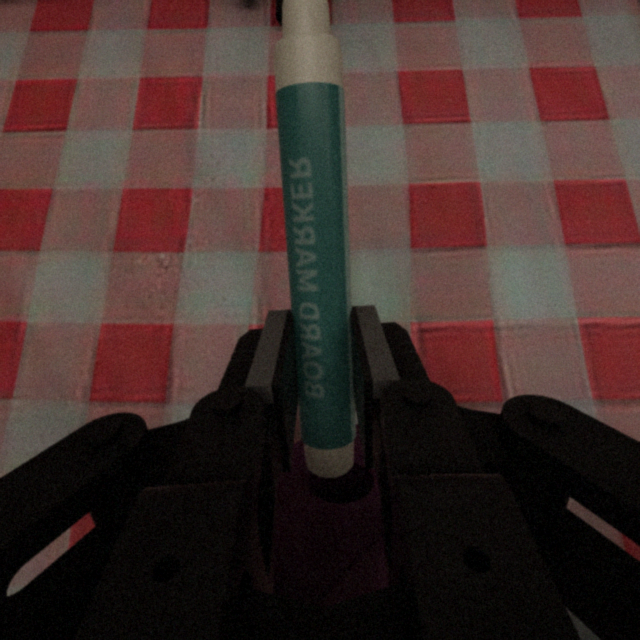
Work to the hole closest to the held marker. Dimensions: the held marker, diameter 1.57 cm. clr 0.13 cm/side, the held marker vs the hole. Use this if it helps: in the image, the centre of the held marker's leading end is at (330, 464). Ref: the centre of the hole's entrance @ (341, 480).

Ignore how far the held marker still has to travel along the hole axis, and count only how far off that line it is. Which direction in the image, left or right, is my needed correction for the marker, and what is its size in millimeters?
Right, 2.9 mm

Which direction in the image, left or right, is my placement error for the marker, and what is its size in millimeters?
Left, 2.9 mm

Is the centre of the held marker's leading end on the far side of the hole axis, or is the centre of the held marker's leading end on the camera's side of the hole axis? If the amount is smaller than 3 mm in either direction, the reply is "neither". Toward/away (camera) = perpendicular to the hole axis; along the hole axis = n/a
Far side

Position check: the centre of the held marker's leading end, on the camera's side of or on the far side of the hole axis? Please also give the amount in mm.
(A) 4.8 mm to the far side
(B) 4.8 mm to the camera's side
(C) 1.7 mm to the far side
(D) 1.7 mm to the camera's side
A

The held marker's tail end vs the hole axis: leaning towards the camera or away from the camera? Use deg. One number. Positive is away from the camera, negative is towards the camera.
-1.2

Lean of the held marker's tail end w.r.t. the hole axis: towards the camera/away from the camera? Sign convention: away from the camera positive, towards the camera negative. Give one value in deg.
-1.2
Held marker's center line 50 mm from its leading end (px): (320, 294)
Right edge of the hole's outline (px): (374, 479)
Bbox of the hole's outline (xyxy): [307, 461, 374, 503]
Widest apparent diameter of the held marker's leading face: 48 px
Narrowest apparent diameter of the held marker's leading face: 29 px
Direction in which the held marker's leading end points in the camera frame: [0.05, 0.97, 0.25]
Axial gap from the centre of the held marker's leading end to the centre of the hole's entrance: 2.0 mm
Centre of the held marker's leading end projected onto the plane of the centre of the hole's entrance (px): (330, 470)
